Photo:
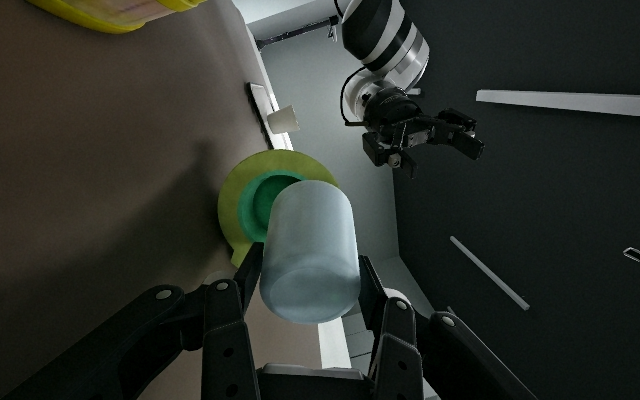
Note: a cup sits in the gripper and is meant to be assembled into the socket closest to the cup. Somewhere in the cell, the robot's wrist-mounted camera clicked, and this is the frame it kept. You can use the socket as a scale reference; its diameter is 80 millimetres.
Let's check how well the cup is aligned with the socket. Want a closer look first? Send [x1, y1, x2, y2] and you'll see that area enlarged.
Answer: [190, 110, 440, 360]
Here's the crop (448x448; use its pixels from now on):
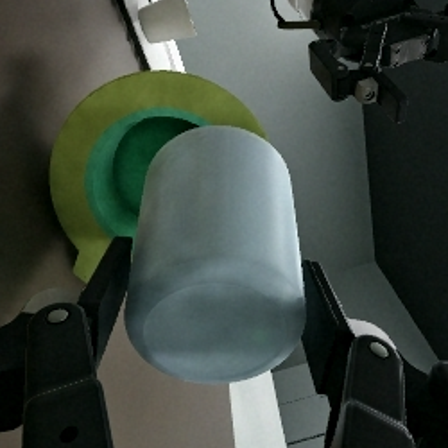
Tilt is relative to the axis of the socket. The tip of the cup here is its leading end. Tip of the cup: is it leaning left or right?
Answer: Left.
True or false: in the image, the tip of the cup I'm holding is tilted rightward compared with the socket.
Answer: False
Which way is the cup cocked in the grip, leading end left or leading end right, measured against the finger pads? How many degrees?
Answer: Left, 1 degree
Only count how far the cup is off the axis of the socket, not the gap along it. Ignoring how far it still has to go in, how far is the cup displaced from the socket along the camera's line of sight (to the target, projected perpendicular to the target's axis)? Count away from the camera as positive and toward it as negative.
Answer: -10.5 mm
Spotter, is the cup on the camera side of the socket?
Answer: Yes
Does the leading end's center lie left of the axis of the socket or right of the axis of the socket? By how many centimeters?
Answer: Right, 2.86 cm
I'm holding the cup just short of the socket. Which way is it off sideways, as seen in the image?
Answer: Right.
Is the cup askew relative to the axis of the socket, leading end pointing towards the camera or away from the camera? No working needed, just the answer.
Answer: Towards
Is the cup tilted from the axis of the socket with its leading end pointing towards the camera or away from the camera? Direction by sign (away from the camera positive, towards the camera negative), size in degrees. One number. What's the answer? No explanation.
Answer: -14
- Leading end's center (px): (218, 193)
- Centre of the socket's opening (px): (164, 187)
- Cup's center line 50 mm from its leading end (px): (217, 260)
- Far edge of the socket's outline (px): (145, 249)
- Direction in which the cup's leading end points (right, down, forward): [-0.03, -0.44, 0.90]
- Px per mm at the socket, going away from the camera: 1.7
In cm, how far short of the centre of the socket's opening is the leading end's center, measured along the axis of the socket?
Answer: Unclear from this far: roughly 0.00 to 1.90 cm. A closer look would help.
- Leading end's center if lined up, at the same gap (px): (160, 195)
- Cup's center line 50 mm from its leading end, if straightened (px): (216, 232)
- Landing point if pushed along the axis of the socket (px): (218, 185)
